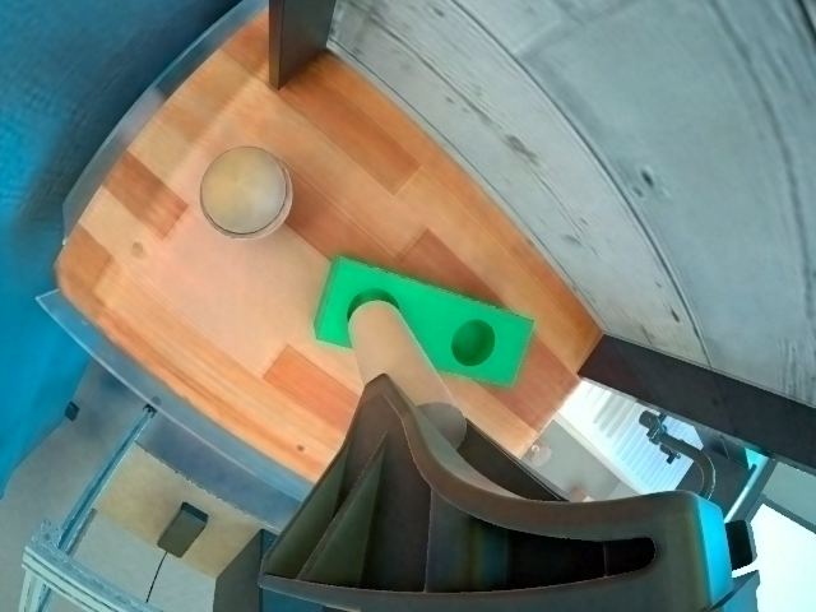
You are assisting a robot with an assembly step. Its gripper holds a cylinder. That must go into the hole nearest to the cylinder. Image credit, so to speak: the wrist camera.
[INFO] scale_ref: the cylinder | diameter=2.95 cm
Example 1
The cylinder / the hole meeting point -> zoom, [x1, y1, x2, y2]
[260, 230, 440, 410]
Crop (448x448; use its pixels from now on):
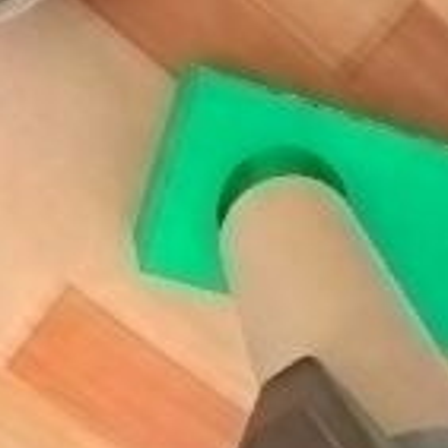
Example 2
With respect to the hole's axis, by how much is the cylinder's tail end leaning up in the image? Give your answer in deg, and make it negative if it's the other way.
-12
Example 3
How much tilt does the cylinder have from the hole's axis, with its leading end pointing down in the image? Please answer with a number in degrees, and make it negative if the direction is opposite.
-12
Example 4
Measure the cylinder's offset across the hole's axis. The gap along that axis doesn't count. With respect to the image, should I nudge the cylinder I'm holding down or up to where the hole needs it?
up
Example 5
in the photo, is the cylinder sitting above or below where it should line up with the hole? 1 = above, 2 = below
2
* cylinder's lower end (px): (287, 239)
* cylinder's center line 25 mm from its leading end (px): (311, 293)
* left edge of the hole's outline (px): (216, 216)
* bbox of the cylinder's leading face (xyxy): [219, 175, 354, 300]
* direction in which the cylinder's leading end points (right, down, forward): [-0.26, -0.37, 0.89]
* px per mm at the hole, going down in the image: 4.3
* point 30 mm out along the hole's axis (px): (314, 241)
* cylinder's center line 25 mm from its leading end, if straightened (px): (314, 268)
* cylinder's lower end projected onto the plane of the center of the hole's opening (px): (277, 228)
